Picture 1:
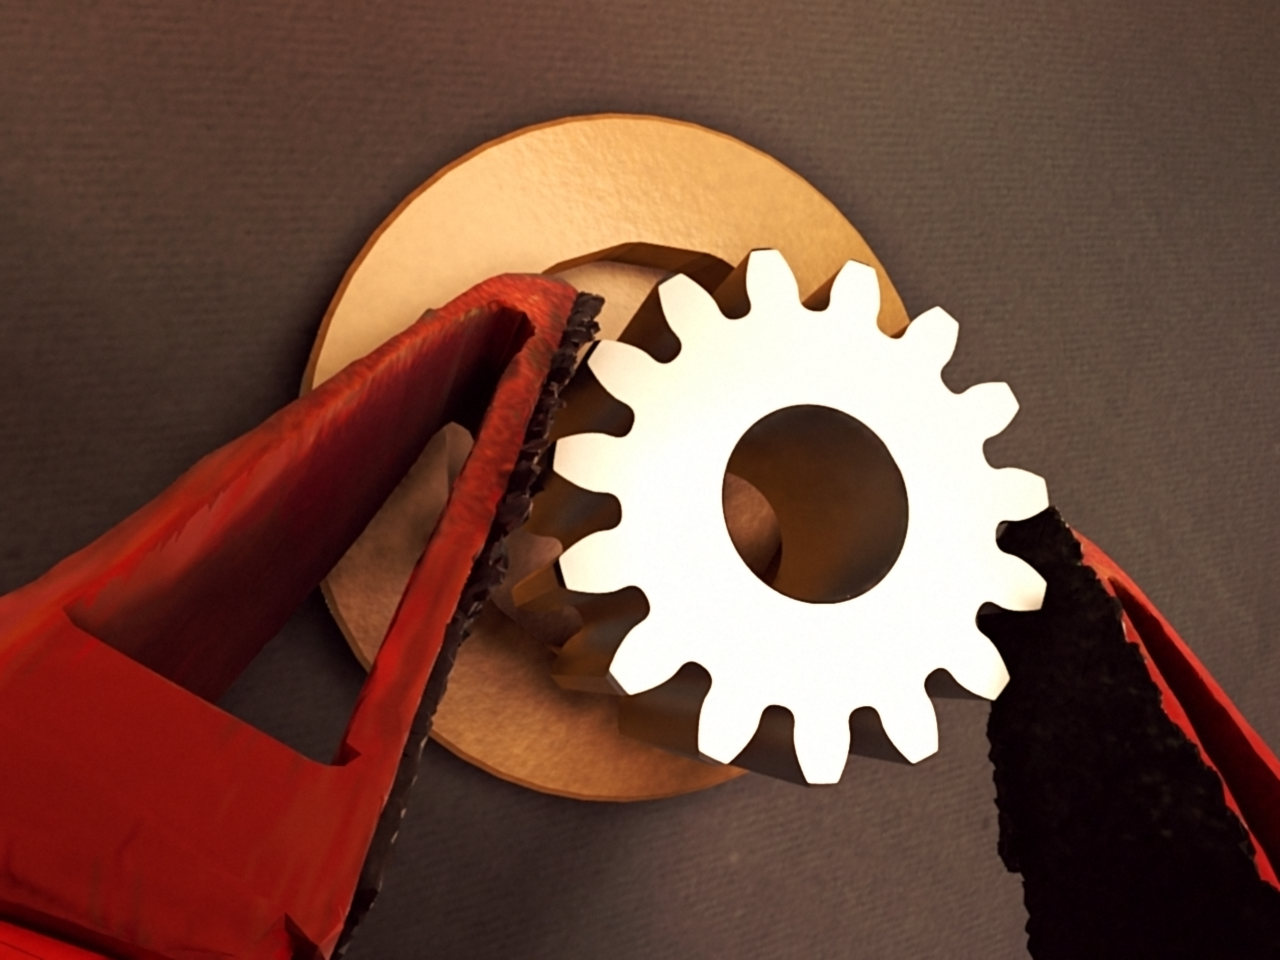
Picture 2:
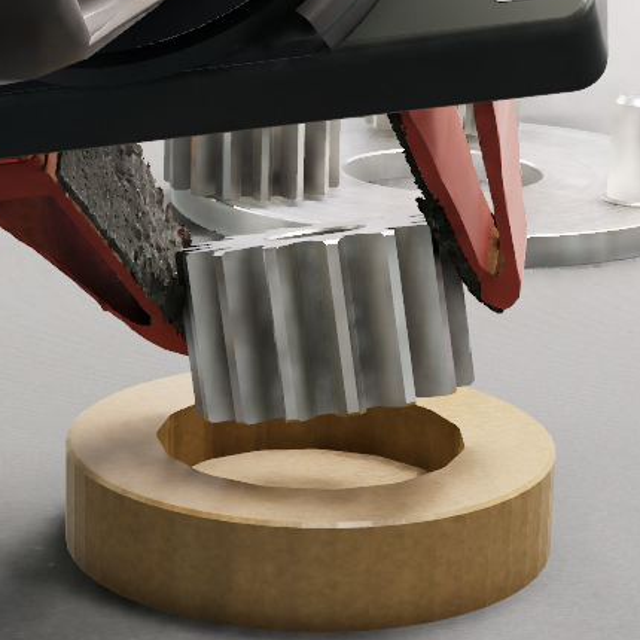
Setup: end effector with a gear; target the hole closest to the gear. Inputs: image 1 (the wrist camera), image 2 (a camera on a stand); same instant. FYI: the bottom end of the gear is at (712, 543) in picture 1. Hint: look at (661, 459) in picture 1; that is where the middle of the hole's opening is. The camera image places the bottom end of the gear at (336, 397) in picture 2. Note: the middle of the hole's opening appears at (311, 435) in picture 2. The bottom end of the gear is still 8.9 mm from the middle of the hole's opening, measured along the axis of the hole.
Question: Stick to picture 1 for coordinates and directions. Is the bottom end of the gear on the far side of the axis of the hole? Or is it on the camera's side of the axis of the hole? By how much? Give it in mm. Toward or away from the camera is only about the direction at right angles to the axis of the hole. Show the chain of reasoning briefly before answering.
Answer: Picture 1: leading end at (712, 543), hole at (661, 459)
Picture 2: leading end at (336, 397), hole at (311, 435)
Let g be the gap along the axis, d the offset away from picture 1's camera, and s the offset downward in picture 1
s ≈ 8.5 mm
In picture 1 it looks 5.1 mm out along the axis: 0.39 g + 0.92 d - 0.1 s = 5.1
In picture 2 it looks 5.8 mm out along the axis: 0.95 g + 0.04 d - 0.32 s = 5.8
Solving: g = 8.9 mm, d = 2.7 mm
Answer: 2.7 mm to the far side
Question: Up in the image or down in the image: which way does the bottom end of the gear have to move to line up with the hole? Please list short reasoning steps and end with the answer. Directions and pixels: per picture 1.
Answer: Leading end at (712, 543), hole at (661, 459)
Gap along the axis ≈ 8.9 mm
Pushed straight in, it lands at (676, 537)
Its miss has a component of 76.1 px down in the image
Scale that way ≈ 8.99 px/mm
Offset = 76.1 / 8.99 = 8.5 mm
Answer: Up
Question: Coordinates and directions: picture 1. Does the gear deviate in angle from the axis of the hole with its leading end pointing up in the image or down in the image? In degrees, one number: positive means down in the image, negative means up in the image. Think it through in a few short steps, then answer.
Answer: Leading end at (712, 543)
20 mm back along its center line: (790, 512)
If it were straight, that would be at (817, 561)
The difference has a component of 46.4 px up in the image
At about 12.07 px/mm, that's 46.4 / 12.07 = 3.8 mm
Its back end leans asin(3.8 / 20) = 11° that way, so its leading end points down in the image
Answer: 11
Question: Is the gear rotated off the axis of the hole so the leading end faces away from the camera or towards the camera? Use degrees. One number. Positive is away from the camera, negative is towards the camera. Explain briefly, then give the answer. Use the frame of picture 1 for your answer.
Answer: Leading end at (712, 543)
20 mm back along its center line: (790, 512)
If it were straight, that would be at (817, 561)
The difference has a component of 27.5 px towards the camera
At about 10.42 px/mm, that's 27.5 / 10.42 = 2.6 mm
Its back end leans asin(2.6 / 20) = 7° that way, so its leading end points away from the camera
Answer: 7
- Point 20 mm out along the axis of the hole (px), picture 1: (747, 458)
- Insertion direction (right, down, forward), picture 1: [-0.37, -0.01, 0.93]
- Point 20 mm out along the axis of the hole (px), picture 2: (314, 312)
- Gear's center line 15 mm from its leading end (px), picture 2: (323, 299)
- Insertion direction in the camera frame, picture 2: [-0.03, 0.96, 0.27]
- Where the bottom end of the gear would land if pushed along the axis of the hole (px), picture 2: (334, 453)
